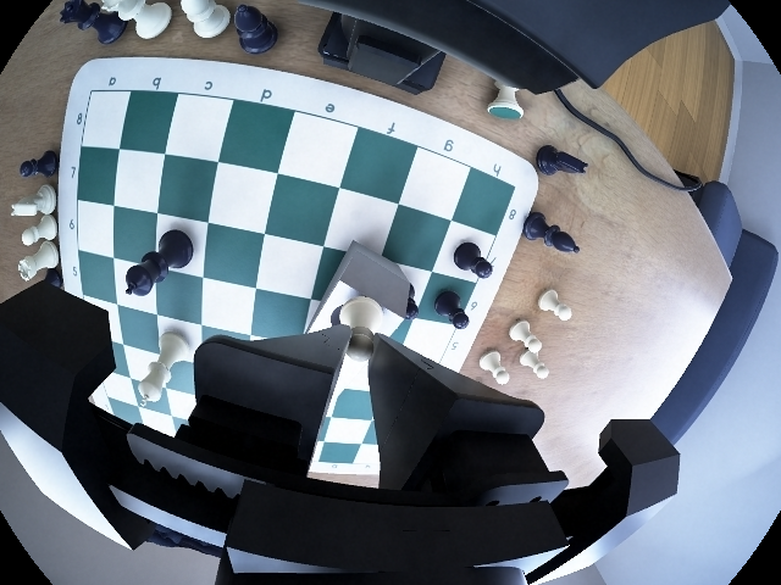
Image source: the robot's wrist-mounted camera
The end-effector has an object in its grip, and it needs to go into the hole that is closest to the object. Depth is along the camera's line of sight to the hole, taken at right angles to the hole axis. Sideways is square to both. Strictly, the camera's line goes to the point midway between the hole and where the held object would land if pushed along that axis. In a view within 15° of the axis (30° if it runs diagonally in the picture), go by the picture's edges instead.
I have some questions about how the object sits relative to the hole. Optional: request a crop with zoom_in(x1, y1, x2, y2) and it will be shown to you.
zoom_in(280, 270, 410, 400)
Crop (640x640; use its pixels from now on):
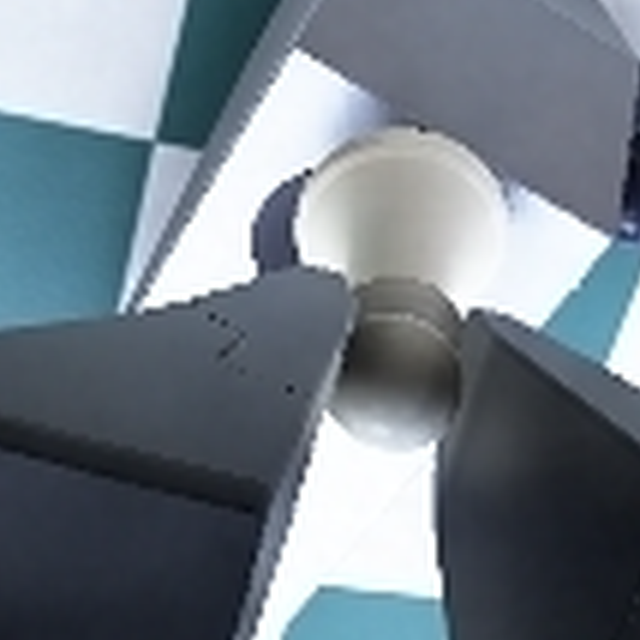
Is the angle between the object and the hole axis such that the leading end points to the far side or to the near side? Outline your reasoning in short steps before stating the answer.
Leading end at [402, 216]
30 mm back along its center line: [392, 409]
If it were straight, that would be at [328, 420]
The difference has a component of 28.4 px to the near side
At about 8.81 px/mm, that's 28.4 / 8.81 = 3.2 mm
Its back end leans asin(3.2 / 30) = 6° that way, so its leading end points to the far side
So: Far side
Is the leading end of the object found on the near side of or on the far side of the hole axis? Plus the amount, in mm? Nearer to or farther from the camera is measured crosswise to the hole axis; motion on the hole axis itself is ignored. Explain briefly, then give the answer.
Leading end at [402, 216], hole at [355, 259]
Gap along the axis ≈ 3.2 mm
Pushed straight in, it lands at [408, 198]
Its miss has a component of 75.9 px to the near side
Scale that way ≈ 7.9 px/mm
Offset = 75.9 / 7.9 = 9.6 mm
So: Near side, 9.6 mm
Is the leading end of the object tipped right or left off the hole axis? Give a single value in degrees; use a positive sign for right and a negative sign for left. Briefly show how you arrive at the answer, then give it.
Leading end at [402, 216]
30 mm back along its center line: [392, 409]
If it were straight, that would be at [328, 420]
The difference has a component of 54.9 px right
At about 12.24 px/mm, that's 54.9 / 12.24 = 4.5 mm
Its back end leans asin(4.5 / 30) = 9° that way, so its leading end points left
So: -9
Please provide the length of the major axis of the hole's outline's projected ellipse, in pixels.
218 px
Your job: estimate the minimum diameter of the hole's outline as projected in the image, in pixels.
171 px
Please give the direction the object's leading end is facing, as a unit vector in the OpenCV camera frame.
[-0.05, -0.46, 0.89]
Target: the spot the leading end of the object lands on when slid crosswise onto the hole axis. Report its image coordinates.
[347, 277]
